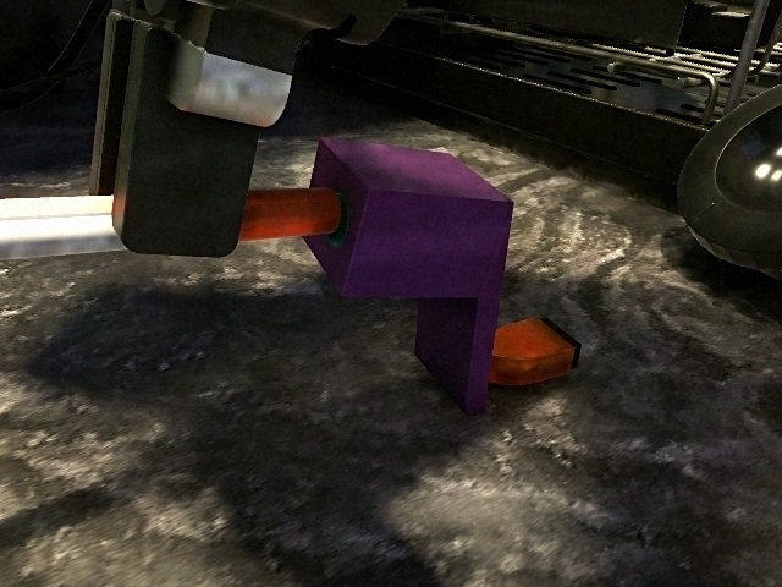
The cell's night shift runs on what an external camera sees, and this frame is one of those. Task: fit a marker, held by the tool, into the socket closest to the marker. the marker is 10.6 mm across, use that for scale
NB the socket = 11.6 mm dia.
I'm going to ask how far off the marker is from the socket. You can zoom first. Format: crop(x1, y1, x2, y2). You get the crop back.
crop(220, 130, 380, 290)
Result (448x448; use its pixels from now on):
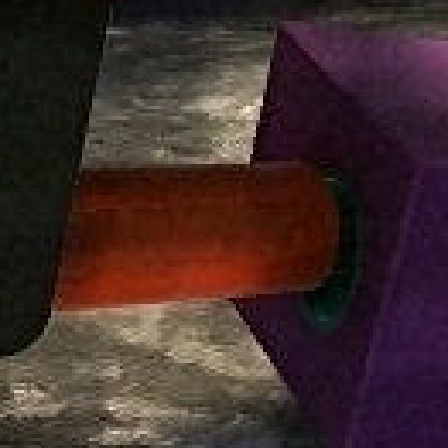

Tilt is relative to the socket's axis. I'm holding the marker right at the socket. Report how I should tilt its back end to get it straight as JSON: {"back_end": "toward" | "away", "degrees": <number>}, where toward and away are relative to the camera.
{"back_end": "away", "degrees": 9}

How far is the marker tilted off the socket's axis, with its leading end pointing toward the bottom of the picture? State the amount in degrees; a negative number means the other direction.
-6

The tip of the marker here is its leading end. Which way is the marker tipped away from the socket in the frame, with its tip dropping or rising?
rising

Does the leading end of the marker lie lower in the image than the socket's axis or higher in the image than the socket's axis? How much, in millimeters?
higher, 1.8 mm

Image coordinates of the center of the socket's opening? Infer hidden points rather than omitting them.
x=326, y=249

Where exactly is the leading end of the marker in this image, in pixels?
x=306, y=226

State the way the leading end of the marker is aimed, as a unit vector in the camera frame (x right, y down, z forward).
[0.80, -0.13, 0.59]

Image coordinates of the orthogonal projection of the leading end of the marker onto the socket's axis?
x=303, y=248

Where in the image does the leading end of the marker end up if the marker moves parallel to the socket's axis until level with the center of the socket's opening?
x=329, y=227

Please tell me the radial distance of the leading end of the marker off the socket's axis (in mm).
1.8 mm
